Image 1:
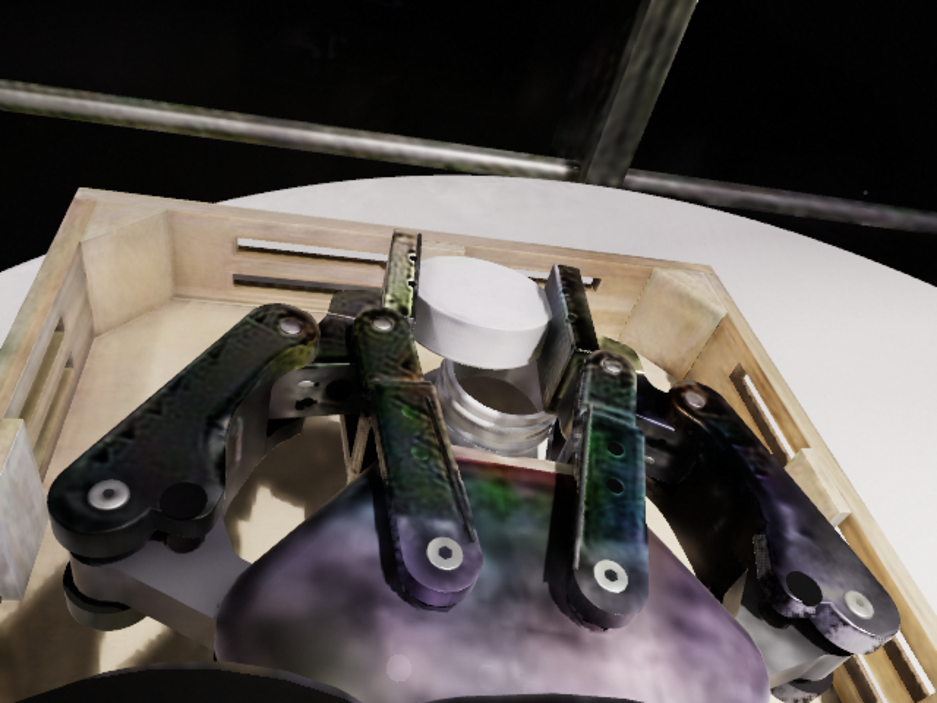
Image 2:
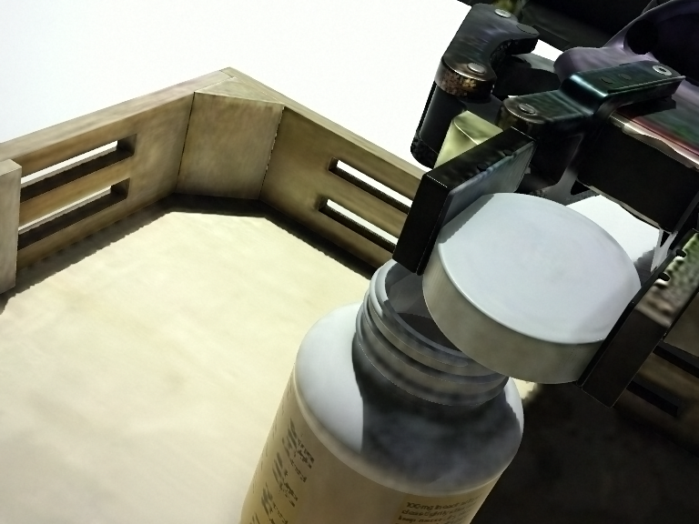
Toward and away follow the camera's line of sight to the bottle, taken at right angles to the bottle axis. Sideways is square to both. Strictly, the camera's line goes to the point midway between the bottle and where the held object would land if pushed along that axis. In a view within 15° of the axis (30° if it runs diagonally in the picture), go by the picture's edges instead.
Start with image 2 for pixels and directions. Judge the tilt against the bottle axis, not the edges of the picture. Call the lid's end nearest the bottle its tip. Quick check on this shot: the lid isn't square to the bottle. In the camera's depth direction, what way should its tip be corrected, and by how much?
Toward the camera, 11°
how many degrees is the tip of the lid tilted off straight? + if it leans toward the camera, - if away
-11°
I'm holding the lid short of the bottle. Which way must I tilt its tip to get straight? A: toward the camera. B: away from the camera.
A
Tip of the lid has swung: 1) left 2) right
2
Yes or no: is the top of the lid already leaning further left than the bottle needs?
yes
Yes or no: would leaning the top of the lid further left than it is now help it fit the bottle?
no
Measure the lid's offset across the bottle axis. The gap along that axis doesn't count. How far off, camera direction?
5 mm too close to the camera.
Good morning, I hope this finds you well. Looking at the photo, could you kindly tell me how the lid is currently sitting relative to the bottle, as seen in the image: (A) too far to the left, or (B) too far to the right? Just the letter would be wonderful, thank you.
B
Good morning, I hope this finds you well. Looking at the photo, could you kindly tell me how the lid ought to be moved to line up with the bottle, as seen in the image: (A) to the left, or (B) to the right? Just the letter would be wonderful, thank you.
A
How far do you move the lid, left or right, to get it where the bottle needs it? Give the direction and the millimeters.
12 mm left
